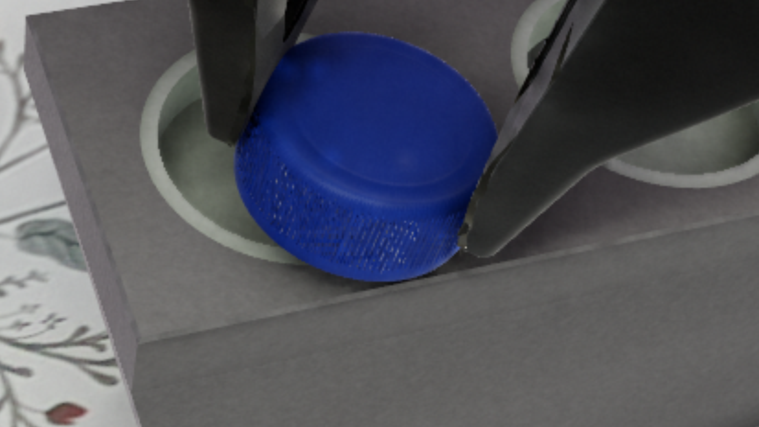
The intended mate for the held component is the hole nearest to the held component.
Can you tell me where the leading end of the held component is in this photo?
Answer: [352, 183]
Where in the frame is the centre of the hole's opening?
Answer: [292, 140]
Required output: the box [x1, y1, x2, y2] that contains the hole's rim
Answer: [157, 42, 425, 249]
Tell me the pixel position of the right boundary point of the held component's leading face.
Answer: [470, 221]
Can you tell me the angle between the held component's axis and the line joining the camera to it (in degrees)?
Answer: 45°
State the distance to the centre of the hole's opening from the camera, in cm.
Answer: 20.1 cm
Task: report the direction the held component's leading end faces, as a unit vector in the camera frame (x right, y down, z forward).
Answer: [-0.18, 0.64, 0.74]
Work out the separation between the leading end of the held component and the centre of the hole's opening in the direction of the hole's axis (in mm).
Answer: 2.7 mm
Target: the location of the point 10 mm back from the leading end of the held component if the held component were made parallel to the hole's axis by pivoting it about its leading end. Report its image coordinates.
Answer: [368, 130]
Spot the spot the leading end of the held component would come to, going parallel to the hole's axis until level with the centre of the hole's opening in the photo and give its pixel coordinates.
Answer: [349, 197]
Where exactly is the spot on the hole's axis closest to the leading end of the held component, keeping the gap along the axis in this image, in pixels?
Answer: [295, 126]
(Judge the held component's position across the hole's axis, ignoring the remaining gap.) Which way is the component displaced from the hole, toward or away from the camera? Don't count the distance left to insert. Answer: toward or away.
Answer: toward
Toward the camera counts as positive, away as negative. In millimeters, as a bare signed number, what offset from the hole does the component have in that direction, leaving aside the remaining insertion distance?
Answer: 6.8
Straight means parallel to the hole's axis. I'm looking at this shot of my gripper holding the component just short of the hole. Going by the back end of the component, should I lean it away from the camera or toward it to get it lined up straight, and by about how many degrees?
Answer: Toward the camera, 4°
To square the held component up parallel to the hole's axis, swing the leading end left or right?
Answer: Right
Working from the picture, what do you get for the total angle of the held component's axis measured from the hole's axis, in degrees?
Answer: 7°
